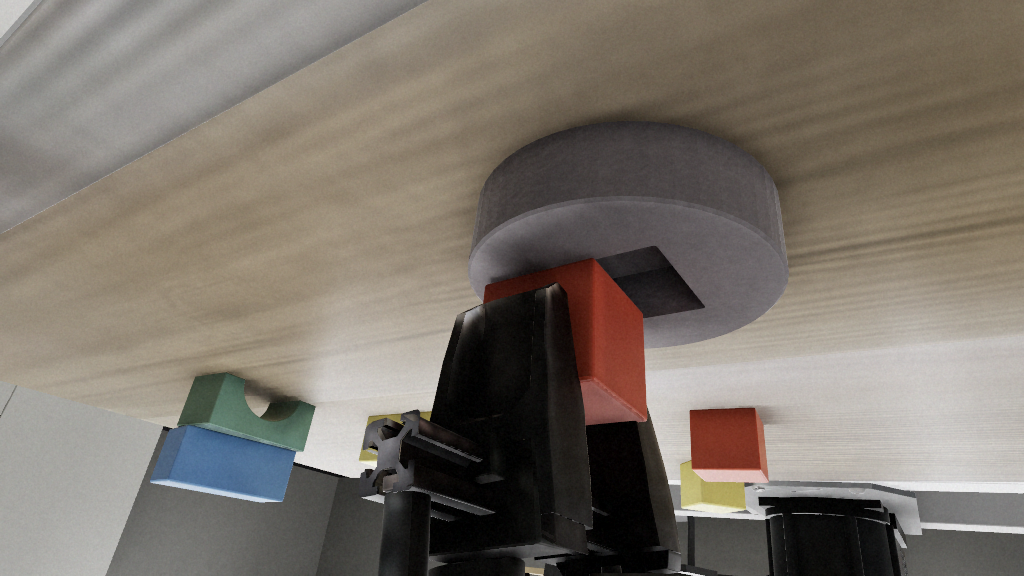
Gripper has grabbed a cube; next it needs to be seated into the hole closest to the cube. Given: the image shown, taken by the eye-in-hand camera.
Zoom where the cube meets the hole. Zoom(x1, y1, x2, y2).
zoom(410, 80, 840, 510)
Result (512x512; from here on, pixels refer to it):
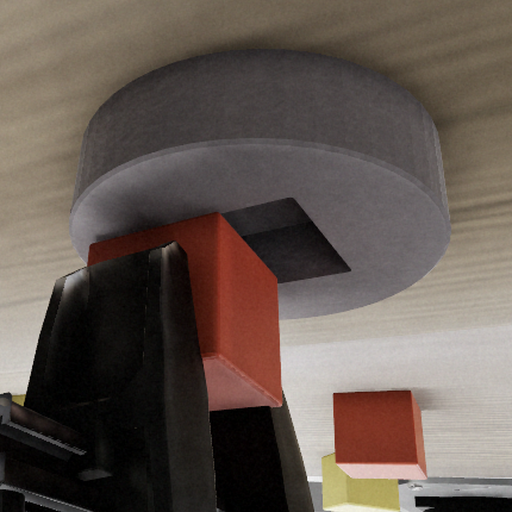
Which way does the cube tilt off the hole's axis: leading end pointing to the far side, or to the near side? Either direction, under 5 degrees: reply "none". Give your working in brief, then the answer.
Leading end at [185, 260]
10 mm back along its center line: [184, 304]
If it were straight, that would be at [182, 304]
The difference has a component of 0.5 px to the near side
At about 1.99 px/mm, that's 0.5 / 1.99 = 0.3 mm
Its tail end leans asin(0.3 / 10) = 2° that way, so its leading end points to the far side
So: none
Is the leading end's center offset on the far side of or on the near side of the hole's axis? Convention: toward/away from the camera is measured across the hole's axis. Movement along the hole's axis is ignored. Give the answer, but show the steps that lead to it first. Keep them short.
Leading end at [185, 260], hole at [249, 252]
Gap along the axis ≈ 0.7 mm
Pushed straight in, it lands at [185, 257]
Its miss has a component of 8.1 px to the far side
Scale that way ≈ 2.27 px/mm
Offset = 8.1 / 2.27 = 3.6 mm
So: far side
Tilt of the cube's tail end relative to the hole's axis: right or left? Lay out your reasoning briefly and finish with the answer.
Leading end at [185, 260]
10 mm back along its center line: [184, 304]
If it were straight, that would be at [182, 304]
The difference has a component of 1.7 px right
At about 5.04 px/mm, that's 1.7 / 5.04 = 0.3 mm
Its tail end leans asin(0.3 / 10) = 2° that way, so its leading end points left
So: right
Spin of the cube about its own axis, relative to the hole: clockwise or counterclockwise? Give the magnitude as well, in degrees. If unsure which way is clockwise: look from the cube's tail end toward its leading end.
clockwise, 2 degrees
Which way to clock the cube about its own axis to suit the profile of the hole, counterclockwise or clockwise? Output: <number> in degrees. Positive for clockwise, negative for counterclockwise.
-2
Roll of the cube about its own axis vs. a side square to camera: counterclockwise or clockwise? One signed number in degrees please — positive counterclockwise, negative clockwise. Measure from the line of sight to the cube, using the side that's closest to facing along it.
+29
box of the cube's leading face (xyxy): [87, 209, 278, 300]
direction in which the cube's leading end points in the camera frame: [0.07, -0.87, 0.49]
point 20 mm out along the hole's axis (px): [247, 347]
